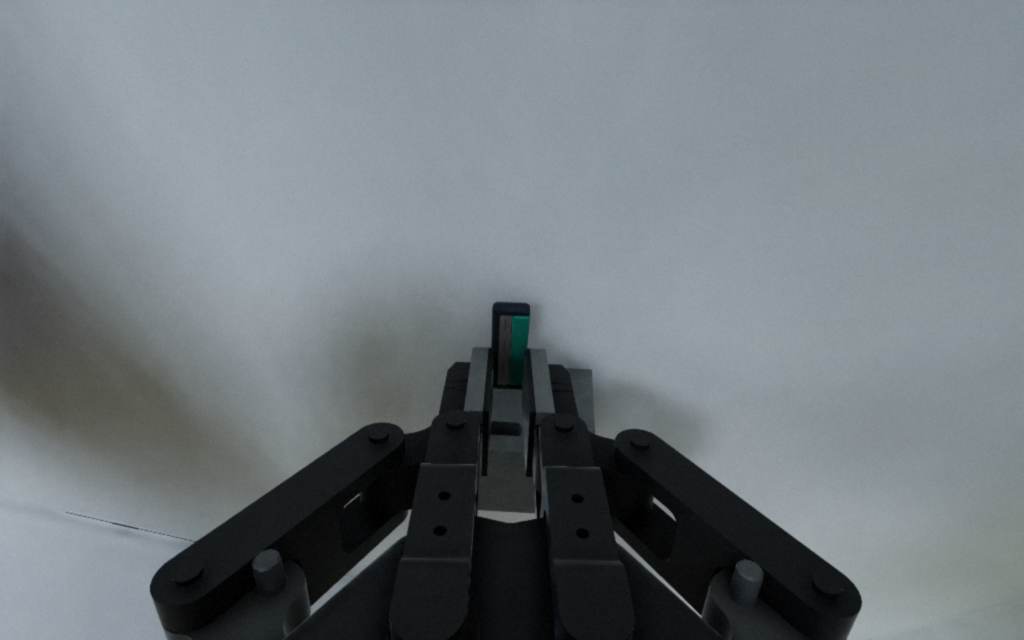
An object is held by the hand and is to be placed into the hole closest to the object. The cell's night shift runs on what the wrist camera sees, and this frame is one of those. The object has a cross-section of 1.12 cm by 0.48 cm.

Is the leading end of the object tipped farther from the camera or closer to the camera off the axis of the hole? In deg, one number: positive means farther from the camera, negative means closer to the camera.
1
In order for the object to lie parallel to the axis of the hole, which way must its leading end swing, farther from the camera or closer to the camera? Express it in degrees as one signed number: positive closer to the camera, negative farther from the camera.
1
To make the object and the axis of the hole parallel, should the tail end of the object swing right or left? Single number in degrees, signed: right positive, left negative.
-1
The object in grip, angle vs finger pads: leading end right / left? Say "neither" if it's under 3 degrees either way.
neither
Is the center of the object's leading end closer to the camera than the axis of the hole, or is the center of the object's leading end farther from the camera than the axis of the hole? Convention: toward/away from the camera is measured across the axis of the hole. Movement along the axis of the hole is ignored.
Farther
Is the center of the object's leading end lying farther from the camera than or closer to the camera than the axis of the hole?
Farther
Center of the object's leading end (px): [507, 383]
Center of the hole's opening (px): [504, 428]
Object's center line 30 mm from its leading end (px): [510, 325]
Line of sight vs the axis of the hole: 33 degrees
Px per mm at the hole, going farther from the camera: 2.4
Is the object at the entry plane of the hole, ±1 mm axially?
No
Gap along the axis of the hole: 21 mm
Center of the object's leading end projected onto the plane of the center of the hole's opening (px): [506, 418]
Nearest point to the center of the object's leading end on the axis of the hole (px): [505, 393]
